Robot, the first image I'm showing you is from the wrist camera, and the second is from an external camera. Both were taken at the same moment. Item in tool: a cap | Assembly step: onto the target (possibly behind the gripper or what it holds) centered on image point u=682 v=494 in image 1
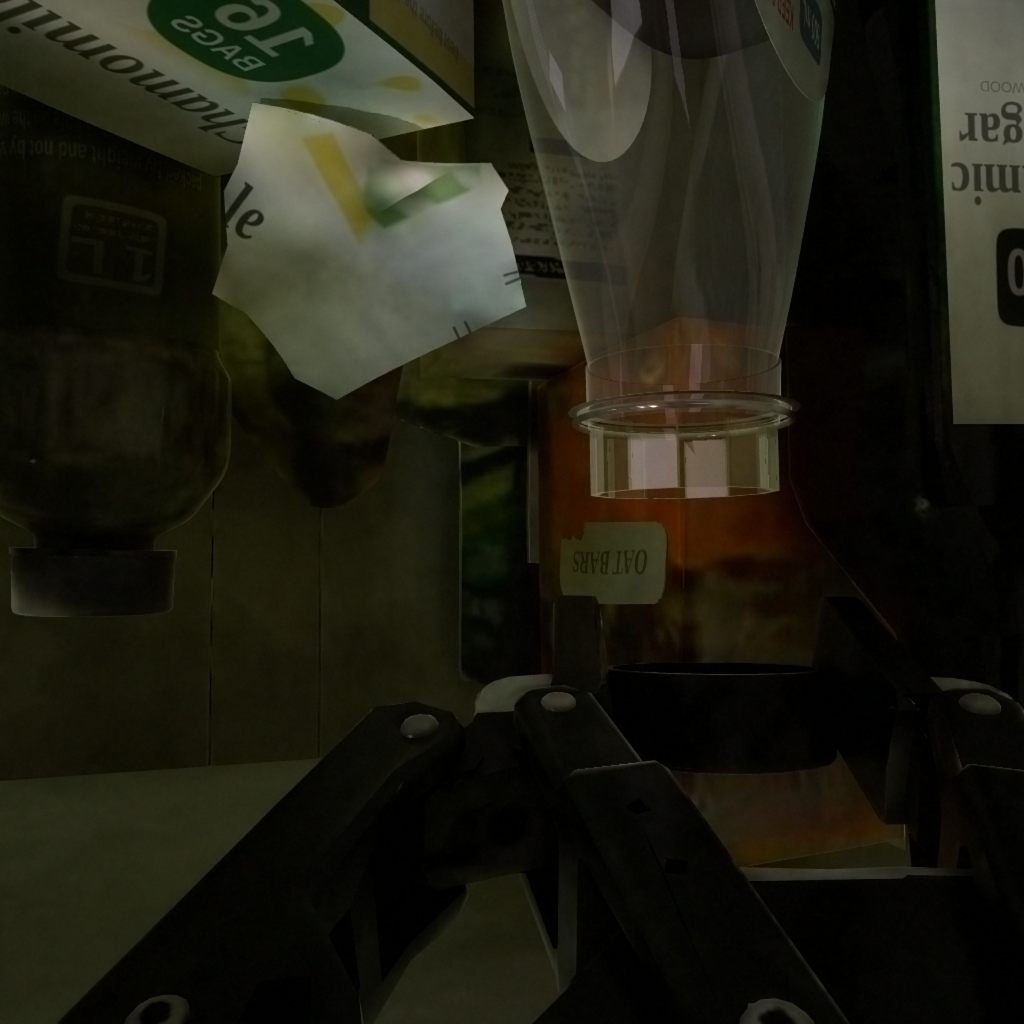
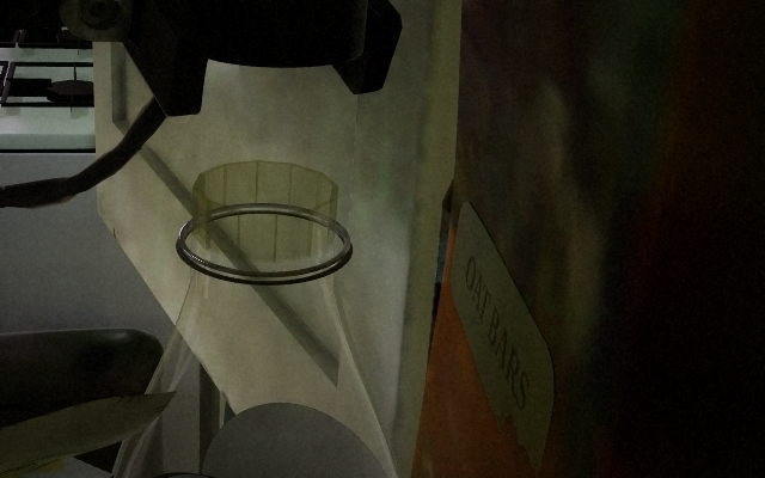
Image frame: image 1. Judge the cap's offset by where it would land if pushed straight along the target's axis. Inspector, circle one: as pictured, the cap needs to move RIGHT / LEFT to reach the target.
Left
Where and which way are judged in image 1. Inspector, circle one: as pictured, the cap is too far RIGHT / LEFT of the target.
Right
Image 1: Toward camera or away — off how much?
3.9 mm toward the camera.
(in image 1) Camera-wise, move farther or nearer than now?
Farther
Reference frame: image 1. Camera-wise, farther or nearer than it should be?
Nearer
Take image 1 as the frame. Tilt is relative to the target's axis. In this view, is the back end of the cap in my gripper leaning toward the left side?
No
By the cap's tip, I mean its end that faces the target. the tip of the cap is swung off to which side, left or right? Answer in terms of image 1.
left
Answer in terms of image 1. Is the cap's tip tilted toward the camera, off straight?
No.
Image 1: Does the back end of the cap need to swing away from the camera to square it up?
Yes
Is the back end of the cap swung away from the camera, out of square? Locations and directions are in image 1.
No
